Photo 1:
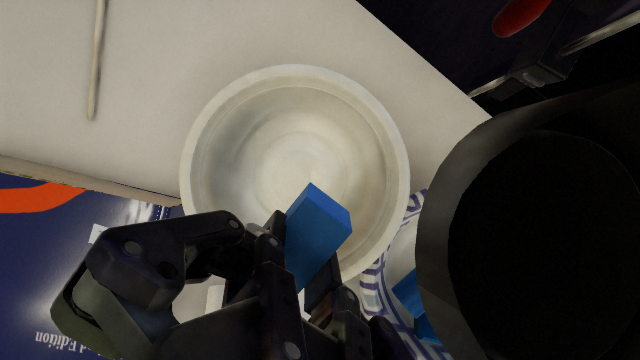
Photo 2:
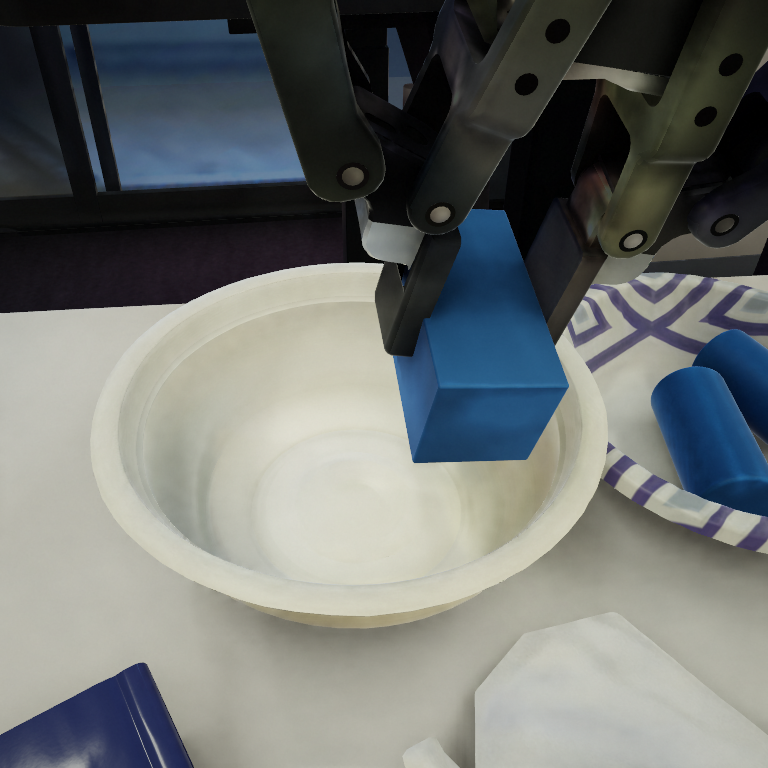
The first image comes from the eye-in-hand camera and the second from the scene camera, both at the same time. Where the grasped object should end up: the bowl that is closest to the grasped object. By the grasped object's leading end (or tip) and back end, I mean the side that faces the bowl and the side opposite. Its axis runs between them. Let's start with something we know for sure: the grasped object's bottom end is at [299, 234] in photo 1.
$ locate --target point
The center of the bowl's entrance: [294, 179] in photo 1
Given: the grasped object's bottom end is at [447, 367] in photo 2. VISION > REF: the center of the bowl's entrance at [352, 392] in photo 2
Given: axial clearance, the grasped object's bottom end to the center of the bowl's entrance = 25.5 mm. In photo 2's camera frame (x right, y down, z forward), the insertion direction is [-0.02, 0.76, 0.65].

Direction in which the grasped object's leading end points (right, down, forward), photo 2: [-0.16, 0.62, 0.77]
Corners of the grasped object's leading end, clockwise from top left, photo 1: [310, 181], [349, 211], [288, 282], [250, 255]
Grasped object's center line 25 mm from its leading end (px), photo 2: [471, 301]

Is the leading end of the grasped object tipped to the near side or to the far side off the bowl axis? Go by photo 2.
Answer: Far side

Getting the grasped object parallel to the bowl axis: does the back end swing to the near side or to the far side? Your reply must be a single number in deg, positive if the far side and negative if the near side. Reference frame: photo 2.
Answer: +10
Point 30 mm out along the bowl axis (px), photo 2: [351, 312]
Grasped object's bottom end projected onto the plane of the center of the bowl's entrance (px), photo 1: [300, 227]

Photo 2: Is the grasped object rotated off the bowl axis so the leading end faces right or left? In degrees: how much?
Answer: Left, 8 degrees

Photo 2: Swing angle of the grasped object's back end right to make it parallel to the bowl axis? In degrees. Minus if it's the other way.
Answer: -8

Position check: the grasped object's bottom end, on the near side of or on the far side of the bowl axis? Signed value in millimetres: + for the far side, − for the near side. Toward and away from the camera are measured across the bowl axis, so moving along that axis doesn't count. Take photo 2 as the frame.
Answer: -17.8
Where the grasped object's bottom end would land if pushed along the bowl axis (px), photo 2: [441, 436]

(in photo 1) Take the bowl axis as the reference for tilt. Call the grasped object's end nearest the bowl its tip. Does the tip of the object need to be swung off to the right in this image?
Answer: No.

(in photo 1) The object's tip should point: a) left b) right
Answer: a
